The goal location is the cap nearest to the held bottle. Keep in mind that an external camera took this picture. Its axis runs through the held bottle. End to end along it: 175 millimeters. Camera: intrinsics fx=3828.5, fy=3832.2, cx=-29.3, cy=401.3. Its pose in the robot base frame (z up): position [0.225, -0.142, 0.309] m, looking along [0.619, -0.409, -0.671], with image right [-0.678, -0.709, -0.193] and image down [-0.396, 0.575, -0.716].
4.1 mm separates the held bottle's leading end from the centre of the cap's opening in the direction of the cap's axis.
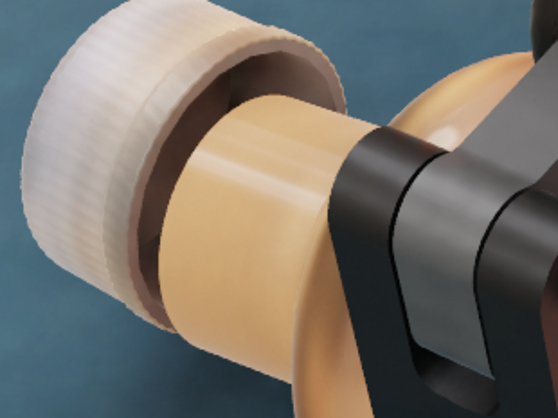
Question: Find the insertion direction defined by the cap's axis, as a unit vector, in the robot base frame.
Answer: [1.00, 0.00, 0.00]
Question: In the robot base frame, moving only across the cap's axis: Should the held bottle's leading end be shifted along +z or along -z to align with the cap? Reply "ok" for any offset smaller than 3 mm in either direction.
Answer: ok
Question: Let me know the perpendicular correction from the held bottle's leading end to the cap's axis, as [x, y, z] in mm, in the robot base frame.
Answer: [0.0, -3.2, 1.8]
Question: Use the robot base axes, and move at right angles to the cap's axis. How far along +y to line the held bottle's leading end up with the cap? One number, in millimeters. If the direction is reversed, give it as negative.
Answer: -3.2
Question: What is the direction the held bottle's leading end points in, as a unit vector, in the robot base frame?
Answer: [0.99, 0.07, -0.07]
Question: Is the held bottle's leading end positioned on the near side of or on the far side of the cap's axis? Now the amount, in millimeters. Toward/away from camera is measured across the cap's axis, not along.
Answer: 0.5 mm to the near side
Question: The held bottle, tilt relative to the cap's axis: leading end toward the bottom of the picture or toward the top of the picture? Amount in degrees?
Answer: 6° down
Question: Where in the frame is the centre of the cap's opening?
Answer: (239, 187)
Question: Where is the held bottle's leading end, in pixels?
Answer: (247, 224)
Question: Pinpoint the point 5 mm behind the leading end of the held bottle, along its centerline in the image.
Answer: (277, 234)
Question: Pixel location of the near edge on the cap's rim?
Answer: (160, 147)
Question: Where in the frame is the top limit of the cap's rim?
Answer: (305, 57)
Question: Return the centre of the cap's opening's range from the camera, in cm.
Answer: 49.4 cm
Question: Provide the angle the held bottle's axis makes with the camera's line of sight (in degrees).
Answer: 53
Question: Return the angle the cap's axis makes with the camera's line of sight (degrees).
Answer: 54
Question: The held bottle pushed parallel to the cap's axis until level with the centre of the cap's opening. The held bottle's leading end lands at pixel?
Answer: (224, 212)
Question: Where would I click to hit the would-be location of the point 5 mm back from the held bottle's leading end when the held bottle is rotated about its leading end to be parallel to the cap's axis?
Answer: (276, 238)
